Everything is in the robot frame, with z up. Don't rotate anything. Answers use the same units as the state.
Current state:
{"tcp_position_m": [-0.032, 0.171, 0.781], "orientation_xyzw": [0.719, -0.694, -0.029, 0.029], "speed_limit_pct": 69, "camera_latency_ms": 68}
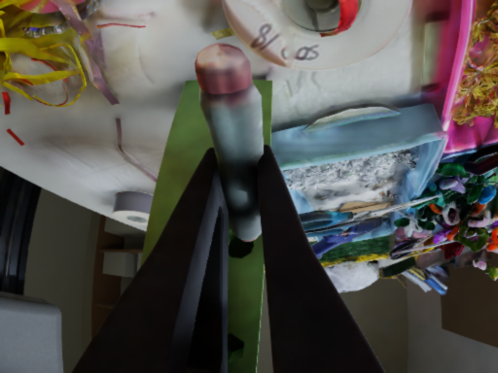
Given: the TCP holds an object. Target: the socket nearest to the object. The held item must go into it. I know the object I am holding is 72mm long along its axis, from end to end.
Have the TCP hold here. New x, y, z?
[-0.032, 0.171, 0.781]
